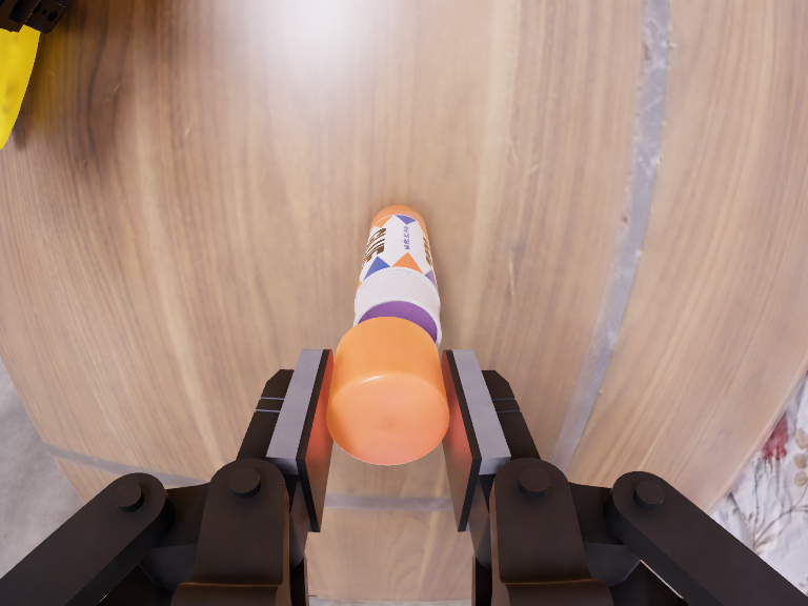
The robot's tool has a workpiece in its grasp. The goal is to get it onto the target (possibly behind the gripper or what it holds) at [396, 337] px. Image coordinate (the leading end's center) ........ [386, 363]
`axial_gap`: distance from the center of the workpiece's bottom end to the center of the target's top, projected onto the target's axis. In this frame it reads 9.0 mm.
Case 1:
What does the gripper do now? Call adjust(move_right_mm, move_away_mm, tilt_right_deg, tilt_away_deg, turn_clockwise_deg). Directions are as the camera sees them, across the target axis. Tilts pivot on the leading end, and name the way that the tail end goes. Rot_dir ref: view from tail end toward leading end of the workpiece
adjust(2.5, -2.3, -2, 4, 0)
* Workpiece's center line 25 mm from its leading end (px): [388, 425]
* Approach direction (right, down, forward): [-0.01, -0.47, 0.88]
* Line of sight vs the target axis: 33°
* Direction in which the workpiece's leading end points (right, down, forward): [-0.05, -0.40, 0.91]
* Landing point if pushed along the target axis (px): [387, 344]
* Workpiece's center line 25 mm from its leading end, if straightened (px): [384, 431]
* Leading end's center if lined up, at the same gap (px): [396, 356]
